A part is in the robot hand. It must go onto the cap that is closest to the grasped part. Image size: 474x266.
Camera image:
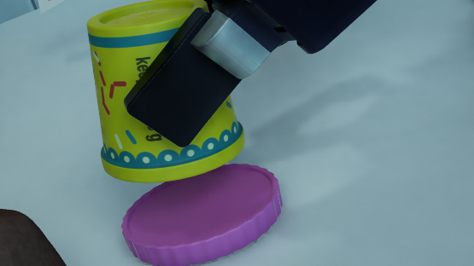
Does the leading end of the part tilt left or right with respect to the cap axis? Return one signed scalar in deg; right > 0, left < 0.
-7
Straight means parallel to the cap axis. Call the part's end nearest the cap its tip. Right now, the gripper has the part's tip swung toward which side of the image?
Left
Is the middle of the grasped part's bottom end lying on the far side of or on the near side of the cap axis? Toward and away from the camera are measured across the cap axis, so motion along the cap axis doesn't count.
far side
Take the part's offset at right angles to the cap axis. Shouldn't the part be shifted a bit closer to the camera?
Yes
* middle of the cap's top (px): (200, 204)
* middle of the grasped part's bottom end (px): (174, 152)
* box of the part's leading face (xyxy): [103, 125, 245, 183]
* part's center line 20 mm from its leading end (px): (163, 94)
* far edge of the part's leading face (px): (167, 129)
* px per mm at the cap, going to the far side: 1.3
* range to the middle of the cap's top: 25.2 cm
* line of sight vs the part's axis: 69 degrees
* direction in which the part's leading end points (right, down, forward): [0.14, 0.92, 0.35]
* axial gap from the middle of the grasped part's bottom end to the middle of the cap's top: 16.7 mm
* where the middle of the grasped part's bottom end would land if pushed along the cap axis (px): (189, 196)
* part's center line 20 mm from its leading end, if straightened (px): (156, 96)
